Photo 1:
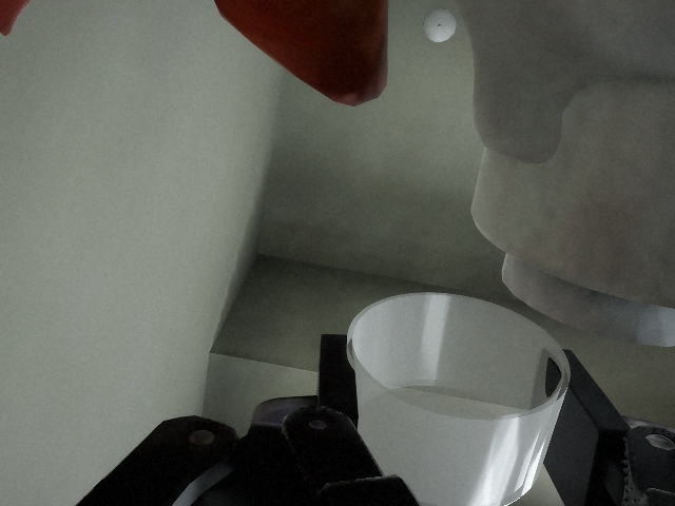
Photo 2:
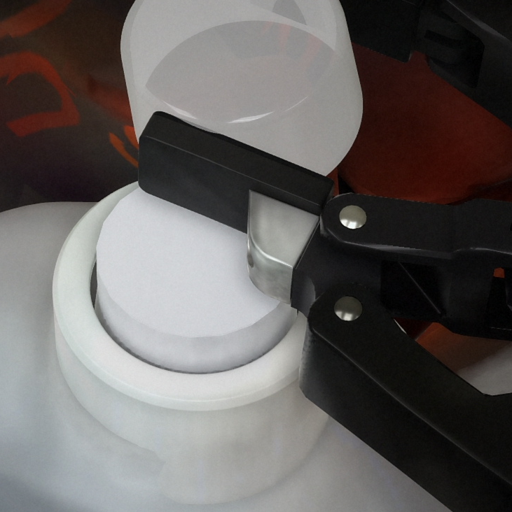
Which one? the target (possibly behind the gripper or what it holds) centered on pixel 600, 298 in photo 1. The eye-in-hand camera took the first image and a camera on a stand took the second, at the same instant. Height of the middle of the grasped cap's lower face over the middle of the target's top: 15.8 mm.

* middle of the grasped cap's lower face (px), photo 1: (457, 347)
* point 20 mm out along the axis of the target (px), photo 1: (573, 383)
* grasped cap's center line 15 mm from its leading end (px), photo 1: (446, 404)
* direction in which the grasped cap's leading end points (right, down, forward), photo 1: [0.08, -0.89, -0.45]
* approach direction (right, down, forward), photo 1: [0.16, -0.92, -0.35]
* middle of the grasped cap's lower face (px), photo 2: (247, 109)
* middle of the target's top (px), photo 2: (197, 253)
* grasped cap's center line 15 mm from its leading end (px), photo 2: (239, 65)
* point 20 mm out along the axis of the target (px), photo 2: (198, 194)
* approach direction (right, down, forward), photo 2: [0.00, 0.56, 0.83]
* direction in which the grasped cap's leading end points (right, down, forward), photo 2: [0.13, 0.53, 0.84]
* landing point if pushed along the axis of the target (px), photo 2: (245, 156)
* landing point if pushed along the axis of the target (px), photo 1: (474, 278)
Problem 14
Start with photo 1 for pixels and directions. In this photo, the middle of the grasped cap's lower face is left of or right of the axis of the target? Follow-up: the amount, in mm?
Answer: 24.6 mm left
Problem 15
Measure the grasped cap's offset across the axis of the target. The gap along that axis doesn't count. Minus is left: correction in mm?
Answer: 24.6 mm
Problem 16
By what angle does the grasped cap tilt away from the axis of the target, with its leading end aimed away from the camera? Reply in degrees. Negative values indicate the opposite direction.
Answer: -7
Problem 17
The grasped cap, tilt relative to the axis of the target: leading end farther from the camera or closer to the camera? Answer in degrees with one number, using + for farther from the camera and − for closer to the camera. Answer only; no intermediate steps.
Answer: -7
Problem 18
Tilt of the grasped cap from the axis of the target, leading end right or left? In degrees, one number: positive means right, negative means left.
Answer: -3
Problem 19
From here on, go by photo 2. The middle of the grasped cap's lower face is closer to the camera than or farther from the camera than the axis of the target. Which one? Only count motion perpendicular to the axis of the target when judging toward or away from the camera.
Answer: farther
